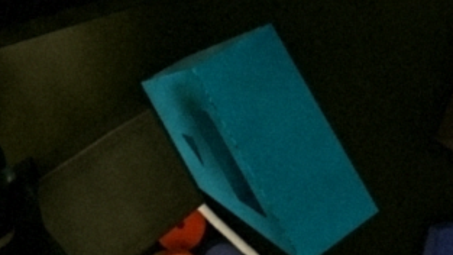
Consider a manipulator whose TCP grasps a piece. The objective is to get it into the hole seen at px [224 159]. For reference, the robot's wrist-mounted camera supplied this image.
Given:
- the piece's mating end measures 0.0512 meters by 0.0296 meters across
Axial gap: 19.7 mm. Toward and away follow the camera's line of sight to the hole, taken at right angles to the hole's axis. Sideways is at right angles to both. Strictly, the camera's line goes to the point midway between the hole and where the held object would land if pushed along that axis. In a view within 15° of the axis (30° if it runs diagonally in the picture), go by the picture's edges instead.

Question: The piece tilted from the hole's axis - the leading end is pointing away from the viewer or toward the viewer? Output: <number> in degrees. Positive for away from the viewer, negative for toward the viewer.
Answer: 3.7

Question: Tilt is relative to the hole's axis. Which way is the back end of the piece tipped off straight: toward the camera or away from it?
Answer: The back end is tipped toward the camera.

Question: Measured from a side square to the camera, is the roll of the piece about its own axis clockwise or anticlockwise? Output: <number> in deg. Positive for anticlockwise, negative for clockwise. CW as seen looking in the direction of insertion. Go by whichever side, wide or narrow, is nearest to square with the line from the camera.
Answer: -22.4

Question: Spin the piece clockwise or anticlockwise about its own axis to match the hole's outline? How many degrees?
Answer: Anticlockwise, 9.5°

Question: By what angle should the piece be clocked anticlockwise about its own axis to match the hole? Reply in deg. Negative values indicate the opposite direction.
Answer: 9.5

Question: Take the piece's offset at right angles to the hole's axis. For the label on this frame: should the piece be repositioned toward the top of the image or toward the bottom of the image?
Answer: Bottom

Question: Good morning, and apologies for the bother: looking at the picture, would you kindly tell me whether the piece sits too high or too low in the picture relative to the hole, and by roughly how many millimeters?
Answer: Too high, by 17.9 mm

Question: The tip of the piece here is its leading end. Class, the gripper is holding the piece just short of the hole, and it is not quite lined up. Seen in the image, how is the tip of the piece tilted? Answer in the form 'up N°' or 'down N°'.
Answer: up 3.0°
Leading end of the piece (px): (168, 146)
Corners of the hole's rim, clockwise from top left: (187, 109), (207, 111), (268, 219), (238, 200)
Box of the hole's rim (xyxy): [187, 109, 268, 219]
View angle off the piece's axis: 78.4°
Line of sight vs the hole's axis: 76.4°
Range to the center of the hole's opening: 18.8 cm
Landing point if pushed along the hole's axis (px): (203, 125)
